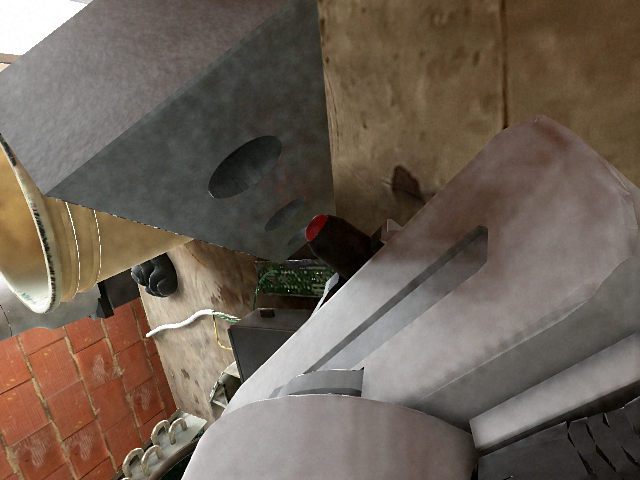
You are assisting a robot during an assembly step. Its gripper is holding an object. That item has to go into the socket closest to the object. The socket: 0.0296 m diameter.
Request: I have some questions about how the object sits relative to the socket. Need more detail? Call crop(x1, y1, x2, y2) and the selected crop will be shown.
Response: crop(210, 170, 350, 310)
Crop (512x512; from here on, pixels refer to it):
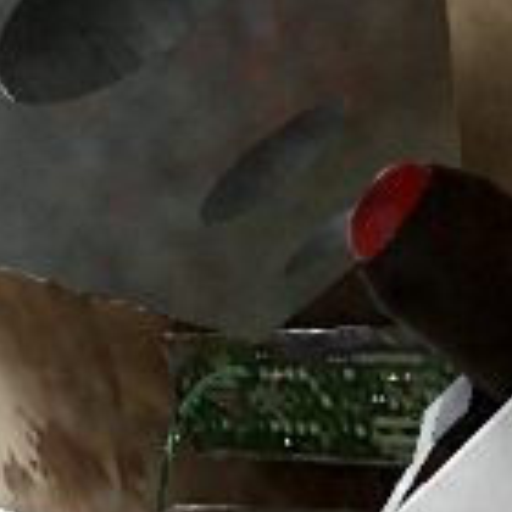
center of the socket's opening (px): [276, 163]
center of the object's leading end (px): [363, 191]
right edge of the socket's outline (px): [350, 102]
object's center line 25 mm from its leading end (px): [494, 288]
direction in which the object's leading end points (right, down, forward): [-0.80, -0.58, -0.17]
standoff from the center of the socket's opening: 13.1 mm
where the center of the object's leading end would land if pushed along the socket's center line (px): [309, 126]
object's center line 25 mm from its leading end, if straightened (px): [470, 320]
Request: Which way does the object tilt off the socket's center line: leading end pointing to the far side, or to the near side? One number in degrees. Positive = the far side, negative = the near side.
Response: -18
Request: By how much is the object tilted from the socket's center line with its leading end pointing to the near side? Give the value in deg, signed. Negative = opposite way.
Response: 18
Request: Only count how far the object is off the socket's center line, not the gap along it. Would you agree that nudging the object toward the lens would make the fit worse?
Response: Yes
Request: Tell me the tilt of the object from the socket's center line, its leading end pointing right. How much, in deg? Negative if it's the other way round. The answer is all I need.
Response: -14
